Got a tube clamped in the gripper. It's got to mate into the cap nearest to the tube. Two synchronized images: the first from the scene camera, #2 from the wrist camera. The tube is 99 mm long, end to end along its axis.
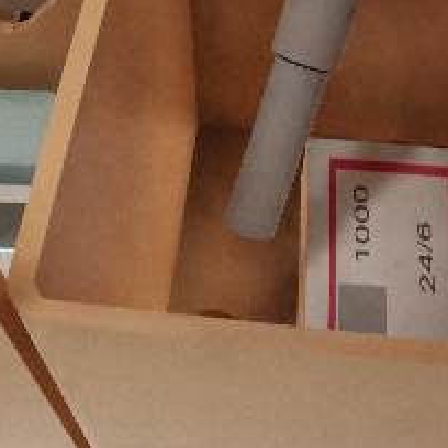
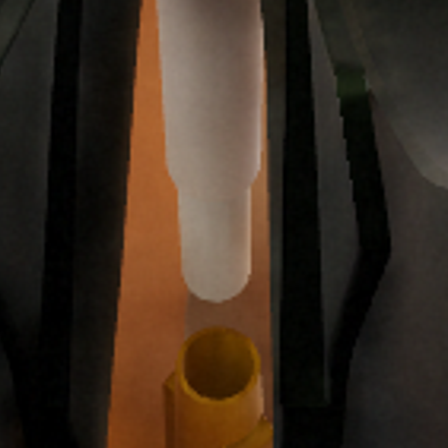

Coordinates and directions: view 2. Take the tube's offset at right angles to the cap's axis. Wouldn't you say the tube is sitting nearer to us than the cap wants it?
No
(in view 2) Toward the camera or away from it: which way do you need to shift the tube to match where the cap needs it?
Toward
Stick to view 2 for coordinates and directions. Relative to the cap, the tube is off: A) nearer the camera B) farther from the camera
B
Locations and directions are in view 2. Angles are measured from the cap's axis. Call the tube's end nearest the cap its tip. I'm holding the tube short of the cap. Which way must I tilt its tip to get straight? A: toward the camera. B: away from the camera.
A
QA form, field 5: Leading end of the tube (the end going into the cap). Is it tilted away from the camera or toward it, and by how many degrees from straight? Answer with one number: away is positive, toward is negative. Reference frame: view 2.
9°
